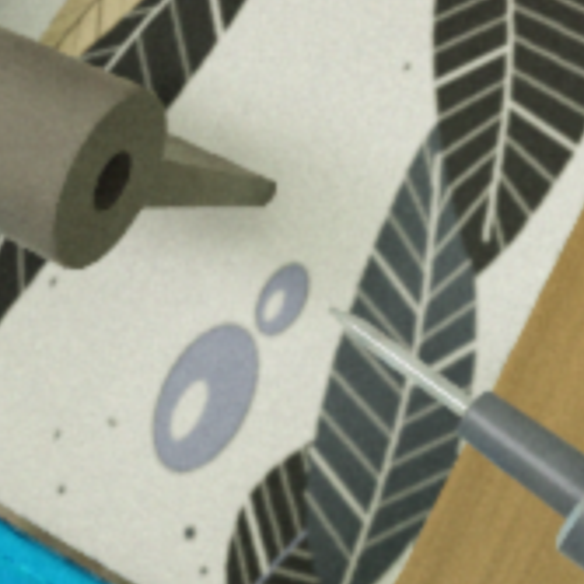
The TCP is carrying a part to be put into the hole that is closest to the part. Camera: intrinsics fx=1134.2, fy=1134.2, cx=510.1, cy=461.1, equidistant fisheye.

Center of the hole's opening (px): (112, 181)
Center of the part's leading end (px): (330, 308)
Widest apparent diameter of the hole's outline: 66 px
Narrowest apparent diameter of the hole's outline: 28 px
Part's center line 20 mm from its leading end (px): (470, 409)
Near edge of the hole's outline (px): (99, 175)
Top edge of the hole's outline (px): (127, 152)
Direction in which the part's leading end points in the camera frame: [-0.80, -0.58, 0.13]
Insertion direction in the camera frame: [-0.89, -0.45, 0.03]
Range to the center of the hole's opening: 13.7 cm
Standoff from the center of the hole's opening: 30.2 mm
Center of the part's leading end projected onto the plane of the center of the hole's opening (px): (114, 203)
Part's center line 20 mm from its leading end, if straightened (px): (487, 386)
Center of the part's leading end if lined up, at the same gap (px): (333, 287)

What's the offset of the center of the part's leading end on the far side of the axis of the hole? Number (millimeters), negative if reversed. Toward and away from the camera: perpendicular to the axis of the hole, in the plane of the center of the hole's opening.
3.2

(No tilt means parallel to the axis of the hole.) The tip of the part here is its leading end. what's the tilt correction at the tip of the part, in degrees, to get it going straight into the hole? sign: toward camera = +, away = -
+7°

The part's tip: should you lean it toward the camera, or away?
toward

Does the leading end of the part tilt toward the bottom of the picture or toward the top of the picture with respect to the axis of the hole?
Up

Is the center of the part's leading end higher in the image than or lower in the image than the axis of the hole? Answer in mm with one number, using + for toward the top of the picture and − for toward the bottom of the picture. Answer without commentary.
-2.2

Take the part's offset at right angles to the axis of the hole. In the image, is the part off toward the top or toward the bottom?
Bottom
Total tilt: 11°
